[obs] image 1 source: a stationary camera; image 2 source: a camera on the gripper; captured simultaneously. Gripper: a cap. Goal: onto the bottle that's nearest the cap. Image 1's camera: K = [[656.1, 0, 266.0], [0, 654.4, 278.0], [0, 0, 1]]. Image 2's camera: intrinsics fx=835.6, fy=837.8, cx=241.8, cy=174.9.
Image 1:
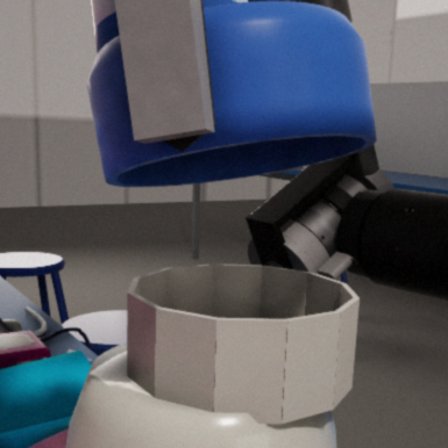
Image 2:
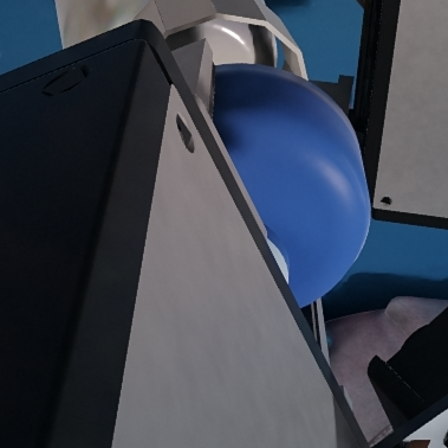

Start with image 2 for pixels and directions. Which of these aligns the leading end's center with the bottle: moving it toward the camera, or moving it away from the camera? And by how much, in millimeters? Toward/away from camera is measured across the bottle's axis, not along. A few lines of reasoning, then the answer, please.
Image 2: leading end at (242, 169), bottle at (217, 104)
Image 1: leading end at (241, 163), bottle at (243, 287)
Let g be the gap along the axis, d the offset away from image 2's camera, and s the offset to the right in image 2
s ≈ -0.7 mm
In image 2 it looks 17.5 mm out along the axis: 0.54 g + 0.84 d = 17.5
In image 1 it looks 27.6 mm out along the axis: 0.97 g - 0.23 d - 0.09 s = 27.6
Solving: g = 28.9 mm, d = 2.2 mm
So: 2.2 mm toward
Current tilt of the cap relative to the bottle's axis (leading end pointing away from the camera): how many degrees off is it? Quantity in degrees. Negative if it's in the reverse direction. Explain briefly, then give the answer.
Leading end at (242, 169)
10 mm back along its center line: (240, 192)
If it were straight, that would be at (251, 192)
The difference has a component of 3.0 px toward the camera
At about 3.21 px/mm, that's 3.0 / 3.21 = 0.9 mm
Its tail end leans asin(0.9 / 10) = 5° that way, so its leading end points away from the camera
So: 5
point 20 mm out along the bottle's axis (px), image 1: (246, 203)
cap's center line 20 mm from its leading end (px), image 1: (227, 74)
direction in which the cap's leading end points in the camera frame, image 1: [0.15, 0.99, 0.05]
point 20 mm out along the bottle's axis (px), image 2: (233, 142)
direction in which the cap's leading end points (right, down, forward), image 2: [0.03, -0.57, 0.82]
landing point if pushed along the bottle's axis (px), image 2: (218, 111)
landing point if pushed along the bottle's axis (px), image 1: (237, 289)
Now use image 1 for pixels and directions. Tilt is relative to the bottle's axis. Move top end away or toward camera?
toward
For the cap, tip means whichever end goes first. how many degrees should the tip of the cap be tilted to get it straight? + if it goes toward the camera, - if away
-11°
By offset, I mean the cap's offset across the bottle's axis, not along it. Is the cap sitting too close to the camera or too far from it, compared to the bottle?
Too close
